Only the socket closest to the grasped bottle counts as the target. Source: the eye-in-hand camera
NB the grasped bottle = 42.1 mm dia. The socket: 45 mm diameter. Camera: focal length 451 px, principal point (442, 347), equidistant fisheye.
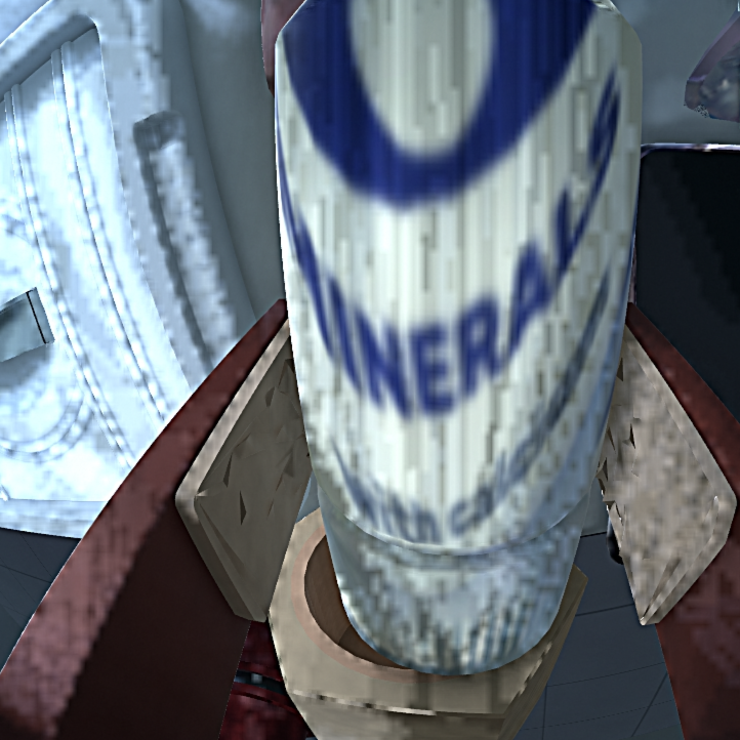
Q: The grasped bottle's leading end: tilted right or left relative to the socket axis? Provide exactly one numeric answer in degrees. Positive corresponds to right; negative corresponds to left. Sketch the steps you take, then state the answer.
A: Leading end at (451, 585)
50 mm back along its center line: (456, 348)
If it were straight, that would be at (460, 347)
The difference has a component of 4.1 px left
At about 7.47 px/mm, that's 4.1 / 7.47 = 0.5 mm
Its tail end leans asin(0.5 / 50) = 1° that way, so its leading end points right
Final answer: 1

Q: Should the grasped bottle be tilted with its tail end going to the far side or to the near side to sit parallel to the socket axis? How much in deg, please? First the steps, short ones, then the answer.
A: Leading end at (451, 585)
50 mm back along its center line: (456, 348)
If it were straight, that would be at (460, 347)
The difference has a component of 1.1 px to the near side
At about 2.86 px/mm, that's 1.1 / 2.86 = 0.4 mm
Its tail end leans asin(0.4 / 50) = 0° that way
Final answer: 0°

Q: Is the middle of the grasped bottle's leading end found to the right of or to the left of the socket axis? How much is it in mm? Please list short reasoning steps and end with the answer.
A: Leading end at (451, 585), socket at (415, 572)
Gap along the axis ≈ 0.4 mm
Pushed straight in, it lands at (451, 586)
Its miss has a component of 36.3 px right
Scale that way ≈ 5.05 px/mm
Offset = 36.3 / 5.05 = 7.2 mm
Final answer: Right, 7.2 mm

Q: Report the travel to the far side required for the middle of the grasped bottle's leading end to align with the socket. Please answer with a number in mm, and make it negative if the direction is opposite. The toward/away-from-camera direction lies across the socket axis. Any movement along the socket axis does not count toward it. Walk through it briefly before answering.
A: Leading end at (451, 585), socket at (415, 572)
Gap along the axis ≈ 0.4 mm
Pushed straight in, it lands at (451, 586)
Its miss has a component of 13.8 px to the near side
Scale that way ≈ 3.8 px/mm
Offset = 13.8 / 3.8 = 3.6 mm
Final answer: 3.6
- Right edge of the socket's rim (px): (526, 570)
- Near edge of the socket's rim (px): (412, 669)
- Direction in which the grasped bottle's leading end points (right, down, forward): [0.00, 0.92, 0.39]
